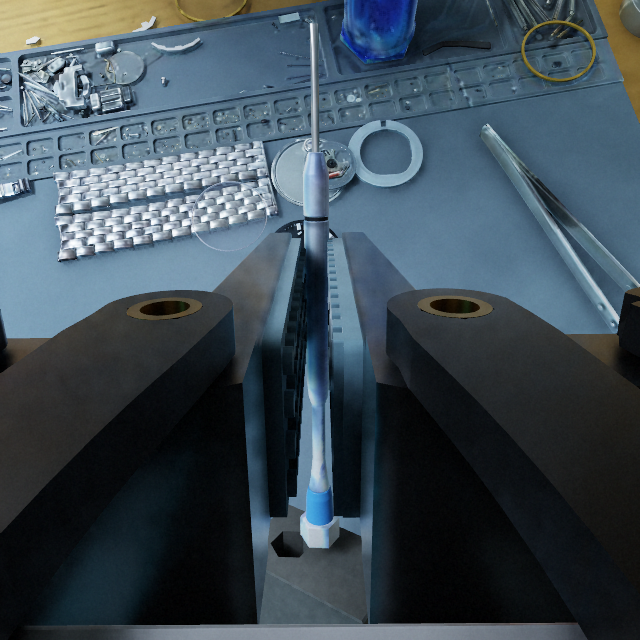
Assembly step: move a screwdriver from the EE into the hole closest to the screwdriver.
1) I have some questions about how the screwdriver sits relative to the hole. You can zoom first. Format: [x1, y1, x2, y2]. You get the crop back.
[220, 400, 440, 620]
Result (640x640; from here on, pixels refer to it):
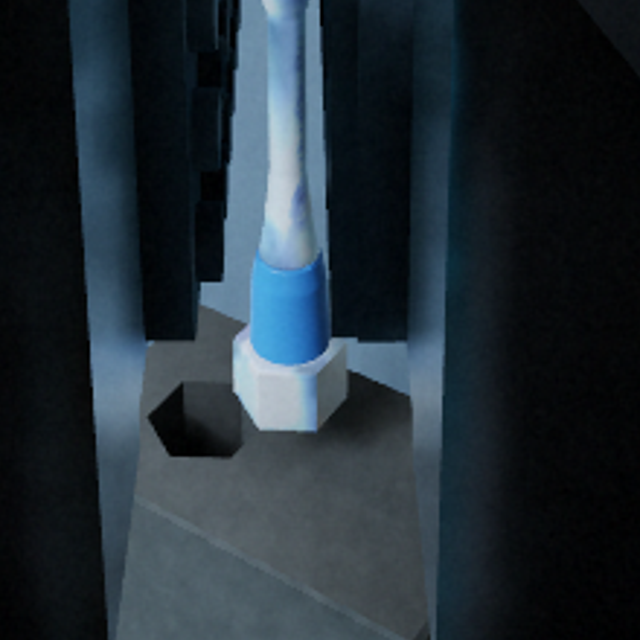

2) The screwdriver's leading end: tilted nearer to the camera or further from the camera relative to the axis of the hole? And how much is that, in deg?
nearer, 1 deg

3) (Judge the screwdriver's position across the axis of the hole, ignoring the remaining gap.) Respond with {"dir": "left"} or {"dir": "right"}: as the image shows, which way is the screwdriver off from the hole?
{"dir": "right"}

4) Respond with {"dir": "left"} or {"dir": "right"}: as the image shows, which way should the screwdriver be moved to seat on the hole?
{"dir": "left"}

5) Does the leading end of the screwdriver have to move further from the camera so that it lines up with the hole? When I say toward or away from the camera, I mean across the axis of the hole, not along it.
yes

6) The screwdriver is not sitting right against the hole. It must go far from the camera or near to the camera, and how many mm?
Far from the camera, by 3.1 mm.

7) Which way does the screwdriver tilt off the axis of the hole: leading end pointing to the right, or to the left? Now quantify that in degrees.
left, 1 deg

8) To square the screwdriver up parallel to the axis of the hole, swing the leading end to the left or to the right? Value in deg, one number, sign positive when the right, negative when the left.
1
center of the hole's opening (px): [206, 418]
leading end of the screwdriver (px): [290, 397]
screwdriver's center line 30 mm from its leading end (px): [287, 85]
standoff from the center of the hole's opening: 0.0046 m
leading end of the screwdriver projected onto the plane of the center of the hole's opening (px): [292, 440]
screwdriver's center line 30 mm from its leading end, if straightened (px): [282, 88]
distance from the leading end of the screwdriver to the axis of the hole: 0.0080 m
